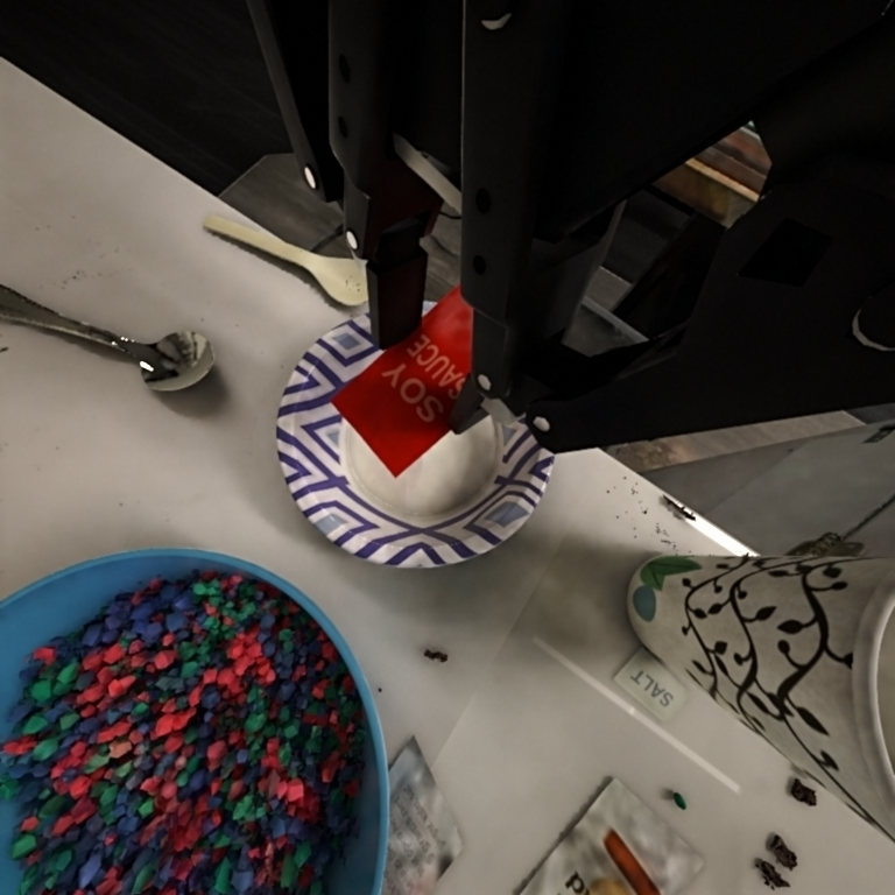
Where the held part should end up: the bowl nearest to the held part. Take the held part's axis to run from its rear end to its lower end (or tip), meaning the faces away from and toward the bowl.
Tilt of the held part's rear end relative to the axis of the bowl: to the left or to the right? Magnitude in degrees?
left, 13°

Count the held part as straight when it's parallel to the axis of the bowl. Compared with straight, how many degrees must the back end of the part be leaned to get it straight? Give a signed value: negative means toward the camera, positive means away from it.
+8°

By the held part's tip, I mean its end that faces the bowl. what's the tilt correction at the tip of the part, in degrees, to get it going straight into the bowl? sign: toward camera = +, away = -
+8°

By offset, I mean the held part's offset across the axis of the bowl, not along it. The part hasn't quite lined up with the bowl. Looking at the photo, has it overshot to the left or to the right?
It has overshot to the right.

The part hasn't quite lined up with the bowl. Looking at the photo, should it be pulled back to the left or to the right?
It should be pulled back to the left.

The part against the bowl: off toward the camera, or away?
away

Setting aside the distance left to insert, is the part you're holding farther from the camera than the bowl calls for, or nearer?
Farther
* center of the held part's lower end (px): (435, 375)
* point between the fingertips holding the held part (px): (430, 378)
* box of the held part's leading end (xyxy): [331, 270, 552, 481]
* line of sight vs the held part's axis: 21°
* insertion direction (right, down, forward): [-0.05, 0.23, 0.97]
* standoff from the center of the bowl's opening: 34 mm
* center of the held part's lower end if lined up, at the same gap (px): (419, 396)
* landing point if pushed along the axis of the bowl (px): (434, 404)
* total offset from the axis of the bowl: 12 mm
